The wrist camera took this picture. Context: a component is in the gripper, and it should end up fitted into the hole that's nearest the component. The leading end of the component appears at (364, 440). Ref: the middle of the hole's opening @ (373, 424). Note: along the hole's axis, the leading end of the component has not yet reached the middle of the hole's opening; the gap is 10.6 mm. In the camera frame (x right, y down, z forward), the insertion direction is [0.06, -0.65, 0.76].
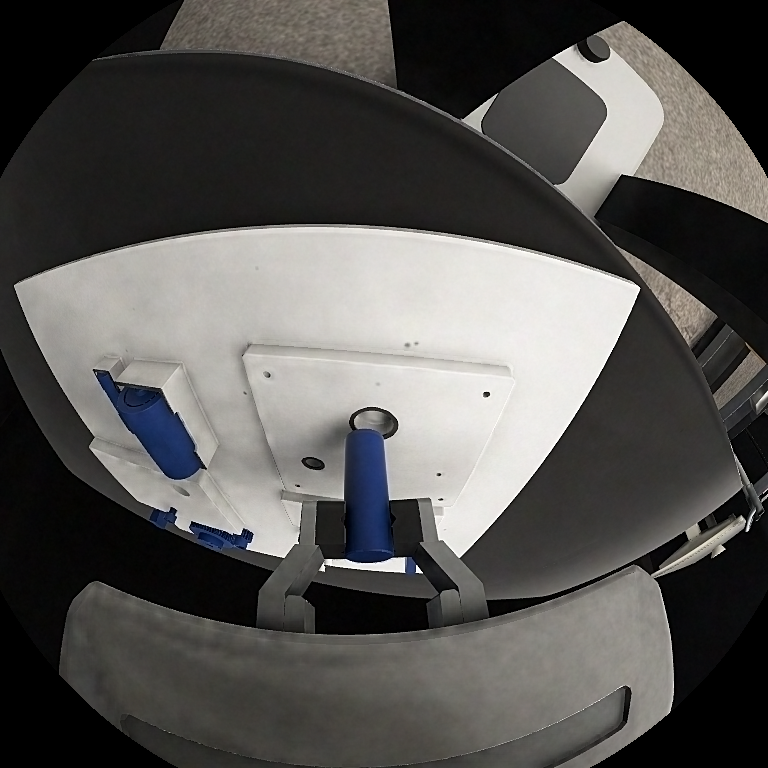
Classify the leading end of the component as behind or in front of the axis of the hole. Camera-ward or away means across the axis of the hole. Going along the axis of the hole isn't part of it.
In front
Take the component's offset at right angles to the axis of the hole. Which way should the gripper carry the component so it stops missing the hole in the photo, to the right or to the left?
It should carry it to the right.
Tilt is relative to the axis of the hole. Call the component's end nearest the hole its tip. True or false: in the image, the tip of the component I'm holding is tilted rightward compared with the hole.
False
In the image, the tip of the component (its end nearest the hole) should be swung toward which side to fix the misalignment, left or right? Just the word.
right
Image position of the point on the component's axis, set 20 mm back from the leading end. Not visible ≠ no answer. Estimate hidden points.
(365, 481)
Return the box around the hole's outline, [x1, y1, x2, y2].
[353, 410, 393, 437]
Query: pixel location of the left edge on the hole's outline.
(353, 422)
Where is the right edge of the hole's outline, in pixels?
(393, 427)
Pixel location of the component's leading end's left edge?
(344, 439)
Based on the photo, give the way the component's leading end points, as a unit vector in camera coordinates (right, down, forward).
[-0.07, -0.66, 0.75]
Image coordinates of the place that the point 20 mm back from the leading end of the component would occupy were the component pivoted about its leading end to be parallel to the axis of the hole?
(358, 481)
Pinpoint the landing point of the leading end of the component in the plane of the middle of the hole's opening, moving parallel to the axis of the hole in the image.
(366, 421)
